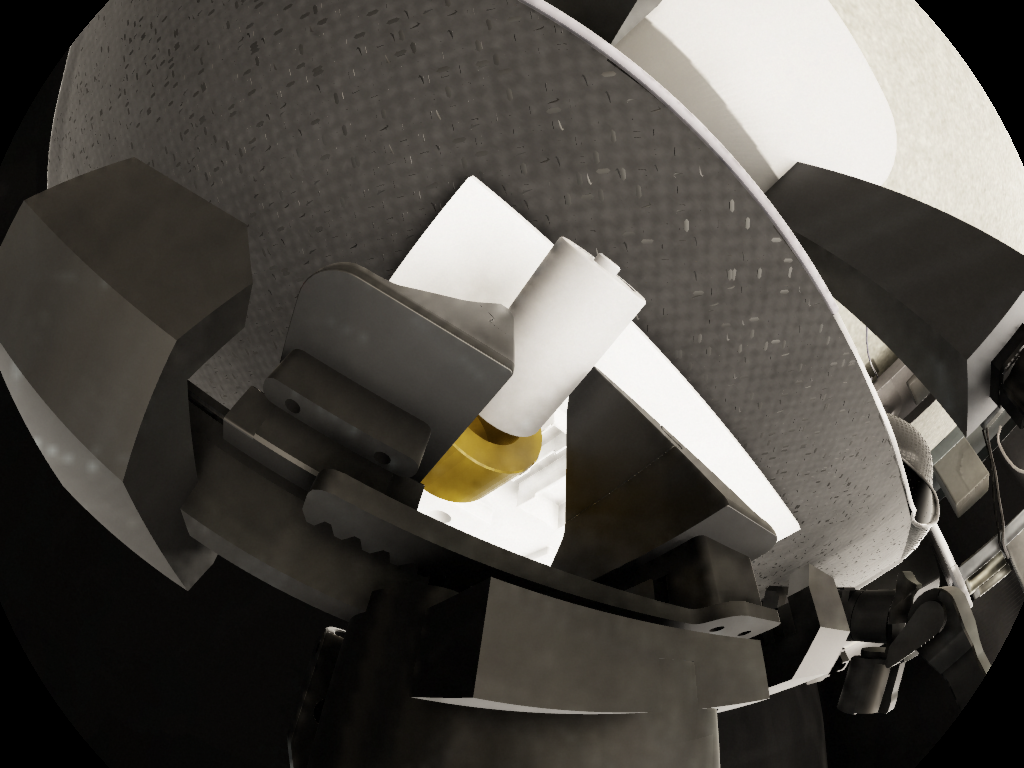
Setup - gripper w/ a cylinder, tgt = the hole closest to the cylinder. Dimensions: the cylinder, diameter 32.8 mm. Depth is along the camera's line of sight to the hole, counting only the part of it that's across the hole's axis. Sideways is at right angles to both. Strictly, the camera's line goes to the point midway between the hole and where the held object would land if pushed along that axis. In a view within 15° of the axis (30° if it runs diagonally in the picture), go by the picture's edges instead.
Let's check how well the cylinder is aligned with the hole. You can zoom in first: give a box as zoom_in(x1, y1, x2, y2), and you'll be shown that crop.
zoom_in(350, 190, 660, 500)
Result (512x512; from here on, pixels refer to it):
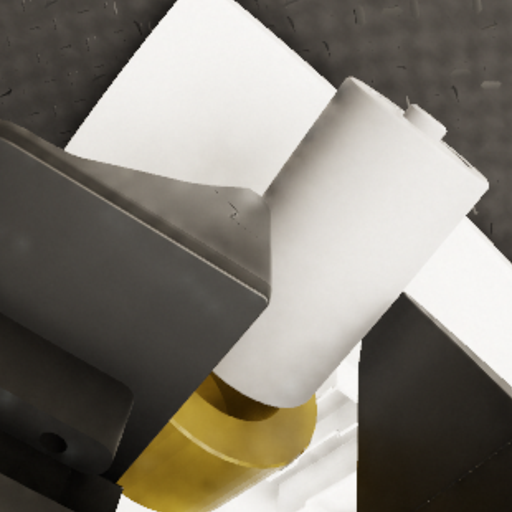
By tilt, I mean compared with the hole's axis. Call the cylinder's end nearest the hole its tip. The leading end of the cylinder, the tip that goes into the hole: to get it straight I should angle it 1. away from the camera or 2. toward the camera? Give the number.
1
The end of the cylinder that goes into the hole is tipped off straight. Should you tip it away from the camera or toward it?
away
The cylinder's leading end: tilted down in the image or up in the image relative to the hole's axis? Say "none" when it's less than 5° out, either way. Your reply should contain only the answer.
Down
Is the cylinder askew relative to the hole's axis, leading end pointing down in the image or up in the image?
Down
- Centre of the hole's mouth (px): (227, 351)
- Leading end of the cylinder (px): (247, 352)
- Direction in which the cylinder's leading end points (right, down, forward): [-0.55, 0.72, 0.42]
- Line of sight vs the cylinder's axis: 62°
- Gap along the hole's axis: 4.0 mm
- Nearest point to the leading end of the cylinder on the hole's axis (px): (238, 341)
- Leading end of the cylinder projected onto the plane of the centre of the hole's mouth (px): (235, 362)
